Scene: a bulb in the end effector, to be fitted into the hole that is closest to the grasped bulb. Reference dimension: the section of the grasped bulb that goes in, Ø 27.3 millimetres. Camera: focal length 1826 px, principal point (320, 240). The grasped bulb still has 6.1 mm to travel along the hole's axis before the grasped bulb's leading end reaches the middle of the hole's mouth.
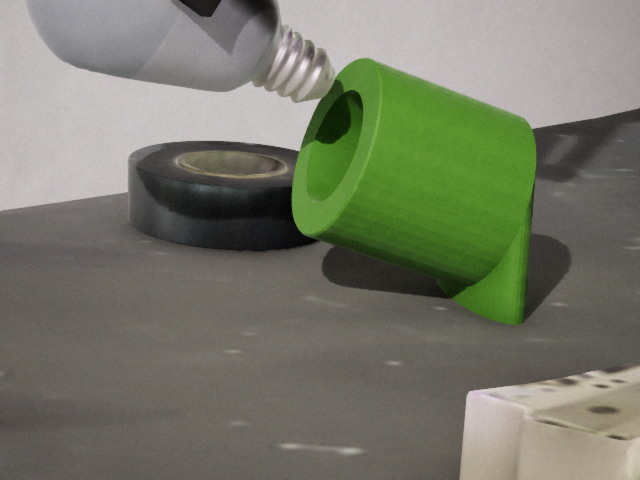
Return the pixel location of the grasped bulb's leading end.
(330, 86)
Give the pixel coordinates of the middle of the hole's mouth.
(334, 146)
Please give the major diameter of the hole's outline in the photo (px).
119 px
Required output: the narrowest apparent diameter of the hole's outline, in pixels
43 px
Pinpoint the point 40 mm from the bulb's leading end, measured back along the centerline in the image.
(200, 16)
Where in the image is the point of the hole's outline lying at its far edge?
(314, 138)
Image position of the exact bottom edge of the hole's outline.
(313, 202)
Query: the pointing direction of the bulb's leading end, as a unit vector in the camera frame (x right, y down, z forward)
[0.83, 0.42, 0.36]
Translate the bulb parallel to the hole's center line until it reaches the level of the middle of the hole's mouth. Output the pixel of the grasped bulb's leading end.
(350, 94)
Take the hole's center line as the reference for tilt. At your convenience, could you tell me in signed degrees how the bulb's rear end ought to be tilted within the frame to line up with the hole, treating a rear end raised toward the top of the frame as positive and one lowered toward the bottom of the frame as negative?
-8°
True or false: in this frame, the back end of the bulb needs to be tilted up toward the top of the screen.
False
